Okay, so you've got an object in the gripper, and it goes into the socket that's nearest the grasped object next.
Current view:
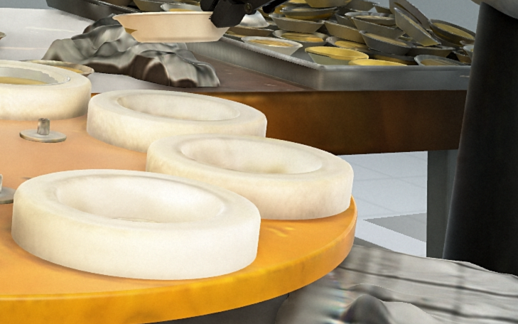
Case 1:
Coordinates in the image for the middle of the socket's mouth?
[178, 107]
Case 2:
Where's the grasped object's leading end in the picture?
[178, 41]
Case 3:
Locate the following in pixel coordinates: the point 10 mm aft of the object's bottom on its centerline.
[177, 23]
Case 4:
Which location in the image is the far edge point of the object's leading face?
[178, 42]
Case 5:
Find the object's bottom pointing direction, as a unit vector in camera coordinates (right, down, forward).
[0.02, 1.00, 0.08]
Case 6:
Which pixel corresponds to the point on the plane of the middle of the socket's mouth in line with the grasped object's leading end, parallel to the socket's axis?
[171, 104]
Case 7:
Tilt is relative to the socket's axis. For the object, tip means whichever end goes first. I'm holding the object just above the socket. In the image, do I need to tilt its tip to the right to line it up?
No
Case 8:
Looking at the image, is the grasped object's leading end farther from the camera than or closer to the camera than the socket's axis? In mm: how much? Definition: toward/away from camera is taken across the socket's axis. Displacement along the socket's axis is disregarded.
Hard to tell from this view: probably between 2.0 mm farther and 16.0 mm farther. A closer look or another angle would help.
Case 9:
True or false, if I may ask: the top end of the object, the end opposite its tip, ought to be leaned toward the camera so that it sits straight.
True
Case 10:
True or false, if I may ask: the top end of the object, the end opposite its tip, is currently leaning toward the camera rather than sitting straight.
False
